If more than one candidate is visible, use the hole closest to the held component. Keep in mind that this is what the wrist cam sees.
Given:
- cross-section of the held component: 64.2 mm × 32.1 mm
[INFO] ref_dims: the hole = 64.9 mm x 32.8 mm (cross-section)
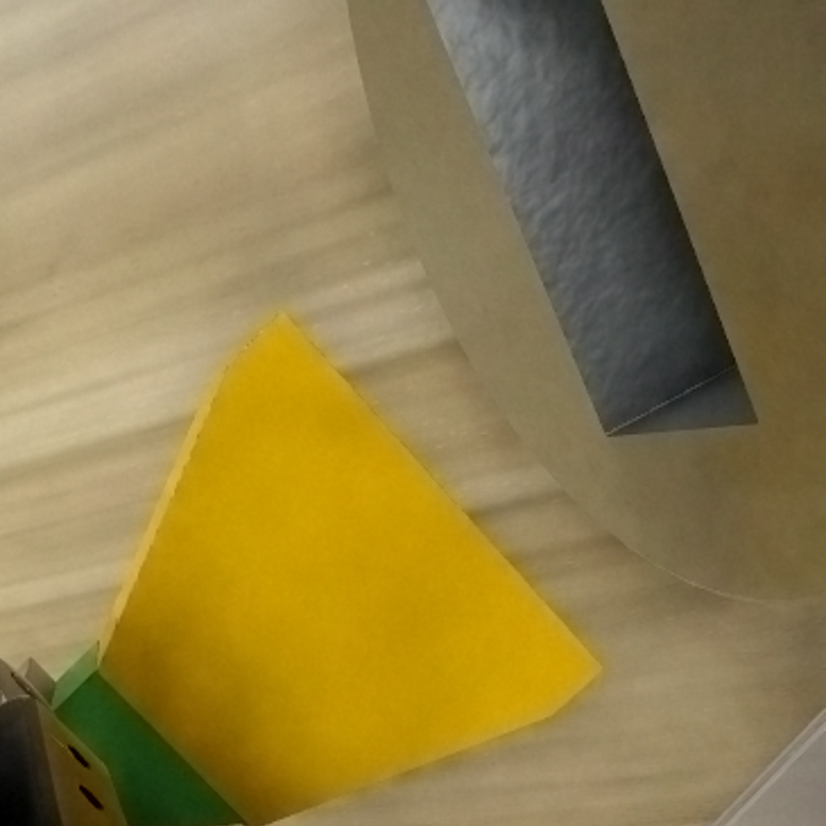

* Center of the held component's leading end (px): (412, 497)
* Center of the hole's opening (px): (567, 167)

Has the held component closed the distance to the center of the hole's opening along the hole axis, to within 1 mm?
No
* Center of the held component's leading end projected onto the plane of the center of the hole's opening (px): (572, 411)
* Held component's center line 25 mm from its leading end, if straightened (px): (258, 580)
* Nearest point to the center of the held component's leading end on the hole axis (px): (366, 284)

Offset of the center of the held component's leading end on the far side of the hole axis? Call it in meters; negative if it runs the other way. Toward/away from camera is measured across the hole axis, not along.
0.0248

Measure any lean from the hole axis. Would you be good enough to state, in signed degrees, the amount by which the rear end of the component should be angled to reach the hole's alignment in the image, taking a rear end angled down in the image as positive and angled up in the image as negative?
-16°

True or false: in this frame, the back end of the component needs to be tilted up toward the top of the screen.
True

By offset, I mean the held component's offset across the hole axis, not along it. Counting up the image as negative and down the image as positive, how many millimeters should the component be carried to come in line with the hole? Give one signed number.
-26.8 mm

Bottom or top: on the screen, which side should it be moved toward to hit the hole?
top
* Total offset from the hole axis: 0.0365 m
